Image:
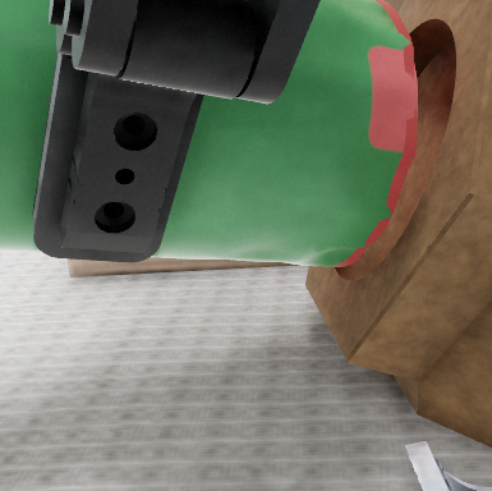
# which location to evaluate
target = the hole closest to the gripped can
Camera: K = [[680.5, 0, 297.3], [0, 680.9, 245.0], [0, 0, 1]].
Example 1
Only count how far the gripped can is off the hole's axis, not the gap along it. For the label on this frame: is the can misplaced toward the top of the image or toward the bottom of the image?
Top

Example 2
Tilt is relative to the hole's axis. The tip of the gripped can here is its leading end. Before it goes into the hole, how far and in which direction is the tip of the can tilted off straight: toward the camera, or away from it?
14° away from the camera

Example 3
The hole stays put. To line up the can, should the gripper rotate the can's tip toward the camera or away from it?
Rotate the tip 14° toward the camera.

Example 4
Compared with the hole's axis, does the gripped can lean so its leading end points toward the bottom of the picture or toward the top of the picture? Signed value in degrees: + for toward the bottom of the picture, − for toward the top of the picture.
-9

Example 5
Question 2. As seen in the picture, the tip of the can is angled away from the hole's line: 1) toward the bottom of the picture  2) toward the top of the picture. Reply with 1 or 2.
2

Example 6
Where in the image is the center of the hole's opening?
(384, 151)

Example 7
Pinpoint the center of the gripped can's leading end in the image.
(345, 135)

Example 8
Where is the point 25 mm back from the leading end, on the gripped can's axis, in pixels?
(252, 122)

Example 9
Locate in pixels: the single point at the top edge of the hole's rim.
(431, 19)

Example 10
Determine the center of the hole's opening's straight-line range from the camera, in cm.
17.8 cm

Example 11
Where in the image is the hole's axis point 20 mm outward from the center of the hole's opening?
(311, 126)

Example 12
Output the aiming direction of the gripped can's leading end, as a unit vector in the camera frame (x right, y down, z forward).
[0.90, 0.06, 0.43]

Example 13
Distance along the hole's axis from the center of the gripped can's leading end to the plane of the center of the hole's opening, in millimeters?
11 mm

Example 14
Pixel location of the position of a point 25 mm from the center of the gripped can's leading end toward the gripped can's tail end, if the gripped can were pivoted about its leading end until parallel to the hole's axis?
(251, 103)

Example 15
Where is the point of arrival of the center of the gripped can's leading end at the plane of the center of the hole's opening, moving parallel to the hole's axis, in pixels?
(385, 149)
